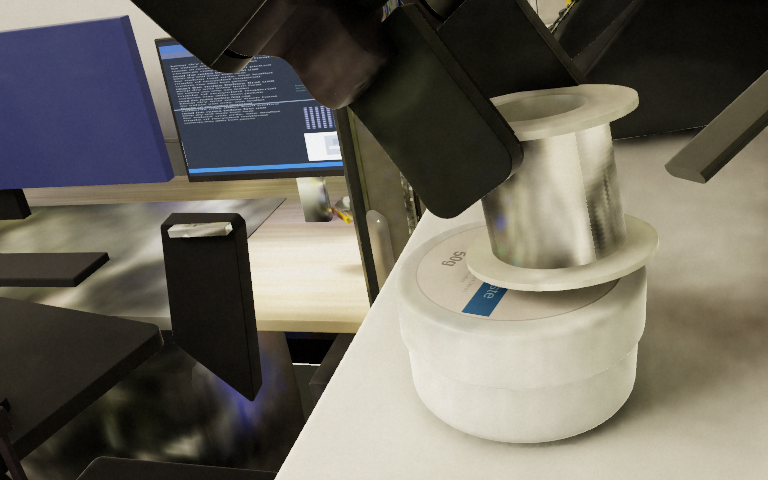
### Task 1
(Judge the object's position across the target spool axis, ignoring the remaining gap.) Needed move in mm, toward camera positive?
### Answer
-1.8 mm
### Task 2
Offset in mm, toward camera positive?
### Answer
1.8 mm
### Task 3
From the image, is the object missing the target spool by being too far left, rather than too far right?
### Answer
No
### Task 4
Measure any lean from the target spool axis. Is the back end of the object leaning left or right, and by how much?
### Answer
Left, 4°
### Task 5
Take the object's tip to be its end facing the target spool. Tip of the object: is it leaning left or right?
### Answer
Right.
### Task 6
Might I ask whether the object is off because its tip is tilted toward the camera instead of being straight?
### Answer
Yes
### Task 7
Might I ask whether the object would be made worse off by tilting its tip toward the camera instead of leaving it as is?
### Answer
Yes
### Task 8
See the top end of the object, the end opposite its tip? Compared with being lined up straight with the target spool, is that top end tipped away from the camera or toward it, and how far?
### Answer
Away from the camera, 5 degrees.
